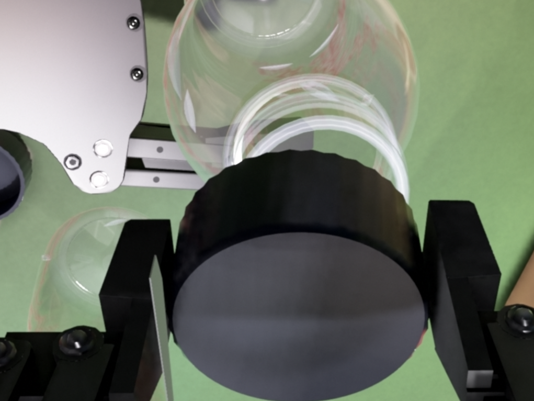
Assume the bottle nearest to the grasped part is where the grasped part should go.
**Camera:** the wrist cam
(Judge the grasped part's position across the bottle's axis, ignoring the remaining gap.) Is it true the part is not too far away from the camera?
Yes

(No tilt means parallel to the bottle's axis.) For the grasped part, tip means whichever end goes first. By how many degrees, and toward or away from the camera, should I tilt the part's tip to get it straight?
11.6 degrees, away from the camera.

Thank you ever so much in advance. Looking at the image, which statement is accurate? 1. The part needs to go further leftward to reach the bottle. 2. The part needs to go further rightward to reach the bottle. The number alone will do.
2

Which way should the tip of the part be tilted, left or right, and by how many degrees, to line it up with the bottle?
Left, 8.2 degrees

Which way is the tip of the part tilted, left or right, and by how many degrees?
Right, 8.2 degrees

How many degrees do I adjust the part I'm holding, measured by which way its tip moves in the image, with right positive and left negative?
-8.2°
